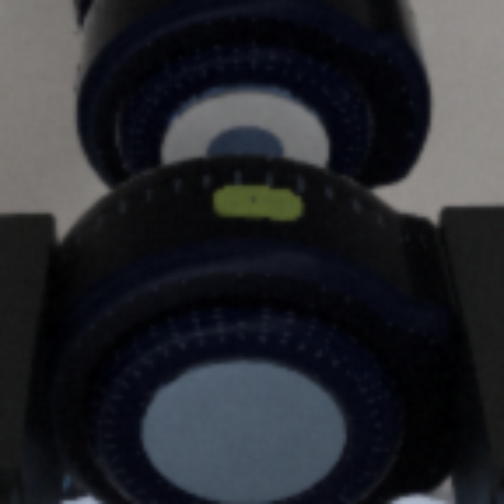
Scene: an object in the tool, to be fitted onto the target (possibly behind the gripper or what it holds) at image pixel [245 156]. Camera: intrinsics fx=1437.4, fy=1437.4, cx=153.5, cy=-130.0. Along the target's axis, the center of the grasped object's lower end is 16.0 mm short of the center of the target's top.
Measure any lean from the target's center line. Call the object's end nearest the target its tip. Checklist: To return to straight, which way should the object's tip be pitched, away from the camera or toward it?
The tip should be pitched 8° toward the camera.

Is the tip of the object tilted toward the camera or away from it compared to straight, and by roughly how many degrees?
Away from the camera, 8°

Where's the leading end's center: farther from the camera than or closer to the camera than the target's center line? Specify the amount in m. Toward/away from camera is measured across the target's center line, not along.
closer, 0.0010 m

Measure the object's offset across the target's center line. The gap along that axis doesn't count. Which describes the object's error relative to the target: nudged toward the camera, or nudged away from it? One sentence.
It's nudged toward the camera.

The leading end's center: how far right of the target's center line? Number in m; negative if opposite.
-0.0001

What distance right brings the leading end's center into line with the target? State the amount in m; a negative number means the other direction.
0.0001

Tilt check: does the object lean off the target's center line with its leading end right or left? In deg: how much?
right, 1°
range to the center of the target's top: 12.4 cm
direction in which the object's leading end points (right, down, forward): [0.04, -0.47, 0.88]
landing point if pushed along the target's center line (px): (243, 147)
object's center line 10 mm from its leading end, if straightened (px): (258, 422)
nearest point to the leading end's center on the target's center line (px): (254, 312)
